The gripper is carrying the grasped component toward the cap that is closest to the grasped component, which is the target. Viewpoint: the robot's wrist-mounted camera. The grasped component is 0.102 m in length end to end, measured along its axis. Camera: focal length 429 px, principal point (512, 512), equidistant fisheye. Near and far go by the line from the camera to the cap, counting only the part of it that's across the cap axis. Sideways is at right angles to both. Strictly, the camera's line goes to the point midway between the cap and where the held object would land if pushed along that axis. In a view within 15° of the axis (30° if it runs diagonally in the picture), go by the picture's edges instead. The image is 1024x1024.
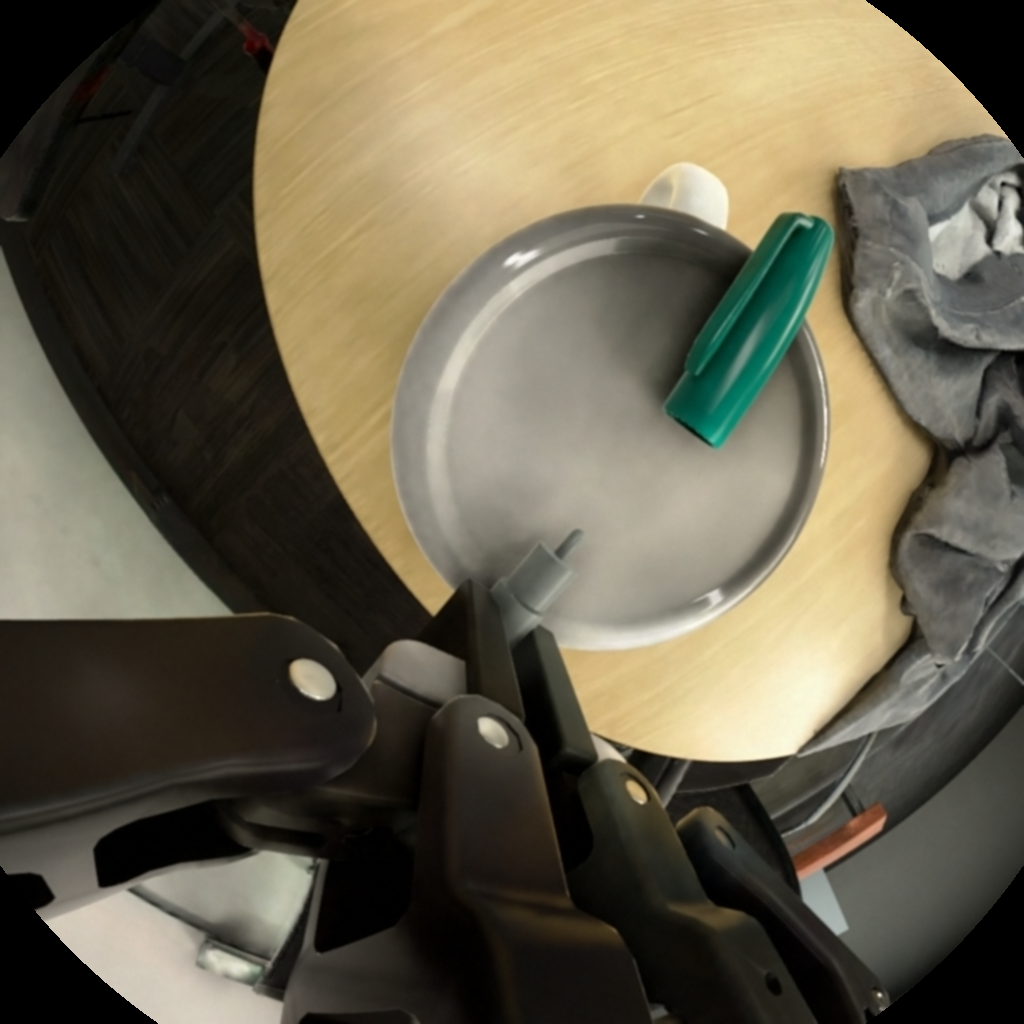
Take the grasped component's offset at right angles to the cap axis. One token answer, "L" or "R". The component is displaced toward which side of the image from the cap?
L
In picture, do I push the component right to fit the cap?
Yes
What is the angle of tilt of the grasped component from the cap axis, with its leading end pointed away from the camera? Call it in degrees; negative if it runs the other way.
11
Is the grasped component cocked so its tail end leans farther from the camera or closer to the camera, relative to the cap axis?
closer
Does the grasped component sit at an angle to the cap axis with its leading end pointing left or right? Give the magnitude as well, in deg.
right, 3°
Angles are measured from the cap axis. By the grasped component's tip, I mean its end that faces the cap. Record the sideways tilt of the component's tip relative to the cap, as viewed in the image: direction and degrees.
Right, 3°
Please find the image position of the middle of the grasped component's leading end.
(582, 530)
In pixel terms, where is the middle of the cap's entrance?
(689, 429)
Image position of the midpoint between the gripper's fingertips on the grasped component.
(478, 640)
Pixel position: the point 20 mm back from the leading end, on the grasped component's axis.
(513, 608)
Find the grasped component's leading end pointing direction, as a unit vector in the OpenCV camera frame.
[0.63, -0.76, -0.15]
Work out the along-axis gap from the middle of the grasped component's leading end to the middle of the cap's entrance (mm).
26.4 mm
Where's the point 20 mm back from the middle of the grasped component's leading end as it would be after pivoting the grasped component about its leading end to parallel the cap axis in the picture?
(523, 607)
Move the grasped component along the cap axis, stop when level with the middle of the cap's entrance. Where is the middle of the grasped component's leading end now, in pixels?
(668, 412)
